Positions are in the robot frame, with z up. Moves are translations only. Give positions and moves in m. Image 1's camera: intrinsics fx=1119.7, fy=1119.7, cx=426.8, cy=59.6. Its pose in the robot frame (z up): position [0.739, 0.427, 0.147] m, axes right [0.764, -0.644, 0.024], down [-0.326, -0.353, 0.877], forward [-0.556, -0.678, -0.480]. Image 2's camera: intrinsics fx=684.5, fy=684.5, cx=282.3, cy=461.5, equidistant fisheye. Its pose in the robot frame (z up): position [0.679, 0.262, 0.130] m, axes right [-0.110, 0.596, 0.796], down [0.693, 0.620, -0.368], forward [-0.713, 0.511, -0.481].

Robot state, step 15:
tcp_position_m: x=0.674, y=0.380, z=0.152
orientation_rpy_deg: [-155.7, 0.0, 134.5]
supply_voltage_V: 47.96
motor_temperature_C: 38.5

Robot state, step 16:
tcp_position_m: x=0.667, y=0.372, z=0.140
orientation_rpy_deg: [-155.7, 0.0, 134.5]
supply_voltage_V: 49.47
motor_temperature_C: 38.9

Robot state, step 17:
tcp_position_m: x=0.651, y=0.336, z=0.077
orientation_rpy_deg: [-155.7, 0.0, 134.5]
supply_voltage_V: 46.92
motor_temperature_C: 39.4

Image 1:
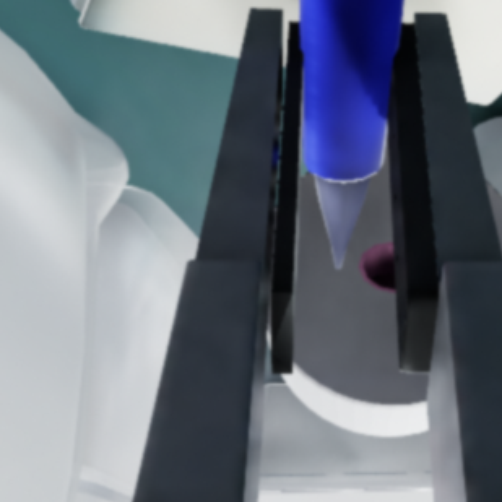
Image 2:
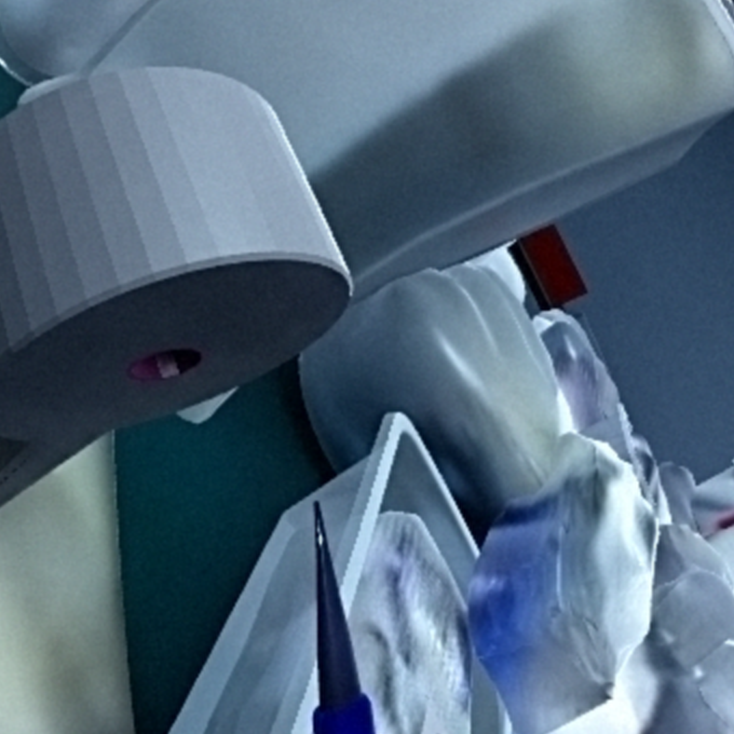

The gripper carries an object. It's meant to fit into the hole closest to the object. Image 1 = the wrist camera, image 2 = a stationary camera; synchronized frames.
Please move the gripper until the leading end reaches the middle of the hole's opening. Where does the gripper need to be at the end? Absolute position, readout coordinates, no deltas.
x=0.643, y=0.314, z=0.070
